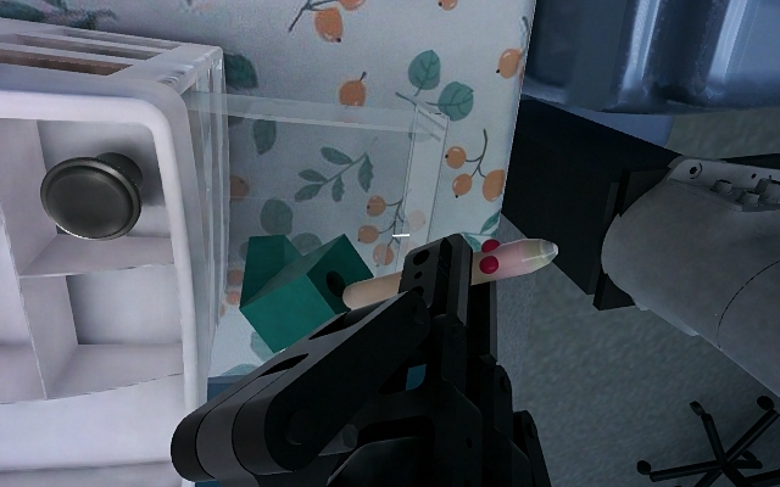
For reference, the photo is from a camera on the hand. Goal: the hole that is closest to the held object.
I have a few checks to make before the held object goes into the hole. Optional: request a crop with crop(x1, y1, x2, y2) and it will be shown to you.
crop(290, 230, 420, 360)
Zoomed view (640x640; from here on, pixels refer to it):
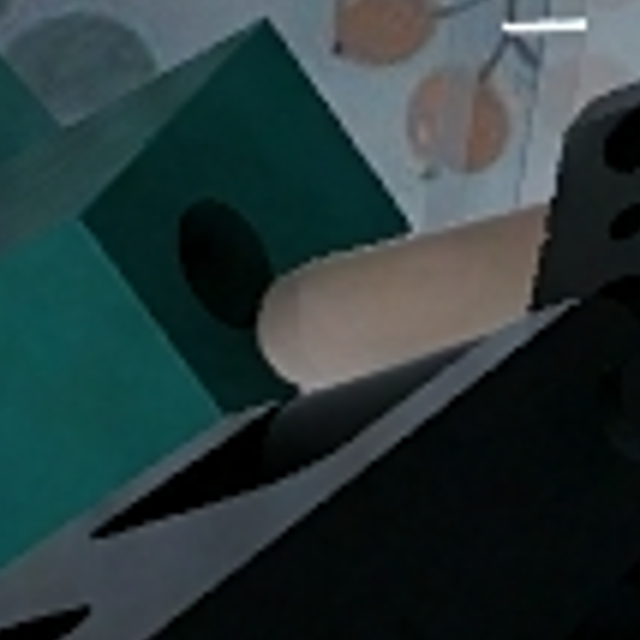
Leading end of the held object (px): [275, 336]

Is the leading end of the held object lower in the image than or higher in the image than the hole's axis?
Lower

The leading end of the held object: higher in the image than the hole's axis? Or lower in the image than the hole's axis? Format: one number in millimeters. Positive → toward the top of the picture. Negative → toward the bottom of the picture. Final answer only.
-7.6

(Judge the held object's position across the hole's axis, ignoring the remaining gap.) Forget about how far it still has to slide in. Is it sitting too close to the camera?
Yes

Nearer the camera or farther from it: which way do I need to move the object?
Farther from it.

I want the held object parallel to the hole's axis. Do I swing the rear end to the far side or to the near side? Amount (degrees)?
7° to the far side

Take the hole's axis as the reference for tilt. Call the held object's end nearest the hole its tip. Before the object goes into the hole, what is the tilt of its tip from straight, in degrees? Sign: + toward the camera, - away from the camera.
-7°
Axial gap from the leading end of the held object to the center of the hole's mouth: 3.4 mm
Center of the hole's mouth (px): [227, 263]
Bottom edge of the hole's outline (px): [256, 327]

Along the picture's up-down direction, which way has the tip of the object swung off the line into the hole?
Upward

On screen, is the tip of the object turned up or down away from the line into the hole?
up
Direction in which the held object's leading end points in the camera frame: [-0.77, 0.24, 0.59]
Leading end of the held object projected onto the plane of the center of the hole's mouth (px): [247, 349]
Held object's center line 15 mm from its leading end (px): [403, 305]
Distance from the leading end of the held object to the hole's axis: 8.1 mm
